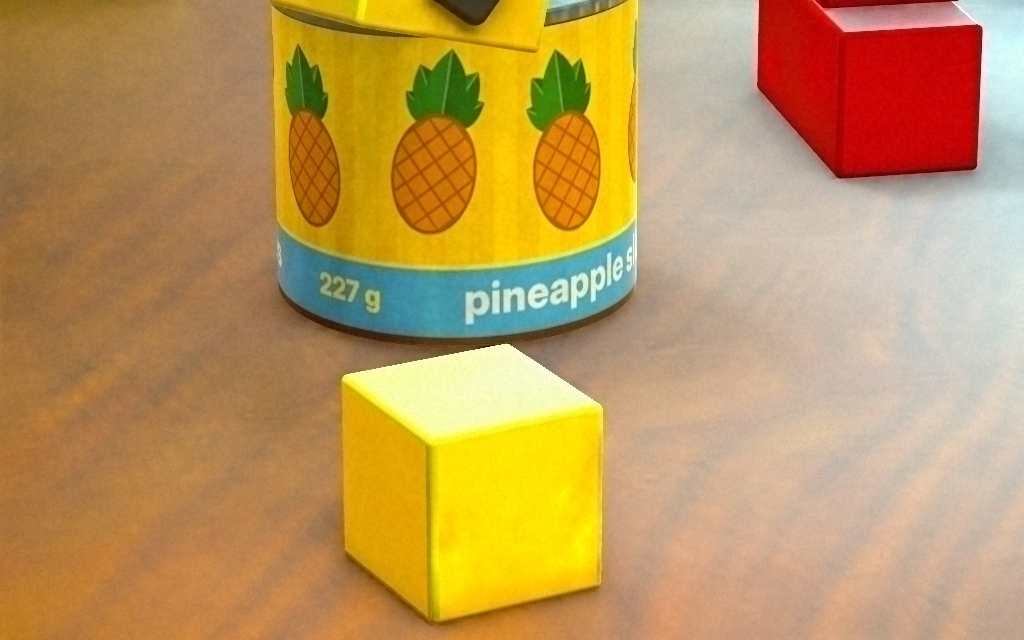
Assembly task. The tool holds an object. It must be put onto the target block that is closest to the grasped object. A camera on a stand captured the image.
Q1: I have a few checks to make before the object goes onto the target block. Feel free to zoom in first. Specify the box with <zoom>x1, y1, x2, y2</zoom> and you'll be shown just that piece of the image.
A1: <zoom>110, 0, 730, 620</zoom>
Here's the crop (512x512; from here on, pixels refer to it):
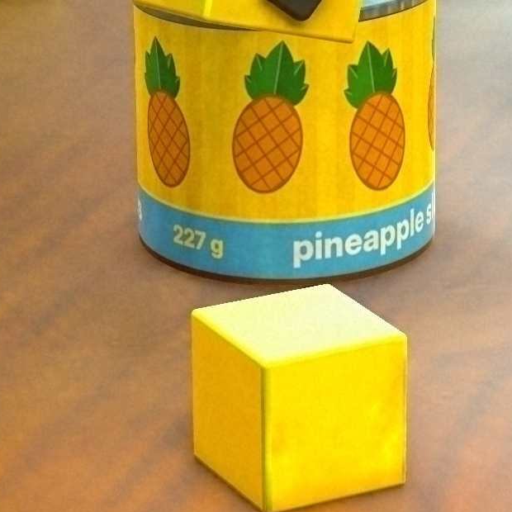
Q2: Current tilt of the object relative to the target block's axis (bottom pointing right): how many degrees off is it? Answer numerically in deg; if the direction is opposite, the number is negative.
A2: -10
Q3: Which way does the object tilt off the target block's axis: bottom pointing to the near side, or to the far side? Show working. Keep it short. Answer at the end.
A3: If it were straight, the object would be seen about 74° from end-on
It's seen about 88° from end-on
Its tail end leans 88 - 74 = 14° to the far side, so its bottom points to the near side
Answer: near side
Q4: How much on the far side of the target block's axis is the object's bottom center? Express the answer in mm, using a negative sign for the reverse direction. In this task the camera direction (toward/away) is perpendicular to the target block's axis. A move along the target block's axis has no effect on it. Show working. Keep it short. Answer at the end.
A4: Bottom at (241, 23), target block at (297, 321)
Gap along the axis ≈ 53.6 mm
Pushed straight on, it lands at (244, 311)
Its miss has a component of 10.9 px to the far side
Scale that way ≈ 2.07 px/mm
Offset = 10.9 / 2.07 = 5.3 mm
Answer: 5.3
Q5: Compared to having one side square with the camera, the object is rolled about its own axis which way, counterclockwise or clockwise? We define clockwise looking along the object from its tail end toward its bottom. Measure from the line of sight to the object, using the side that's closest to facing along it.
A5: counterclockwise
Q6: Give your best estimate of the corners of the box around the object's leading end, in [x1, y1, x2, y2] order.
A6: [125, 2, 358, 45]
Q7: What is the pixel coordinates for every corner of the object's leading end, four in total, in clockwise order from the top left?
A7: (125, 2), (277, 25), (358, 45), (202, 22)
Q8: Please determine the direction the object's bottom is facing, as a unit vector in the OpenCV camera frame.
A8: [-0.17, 0.98, 0.11]
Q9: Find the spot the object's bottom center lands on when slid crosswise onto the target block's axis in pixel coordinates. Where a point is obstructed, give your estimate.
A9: (296, 32)
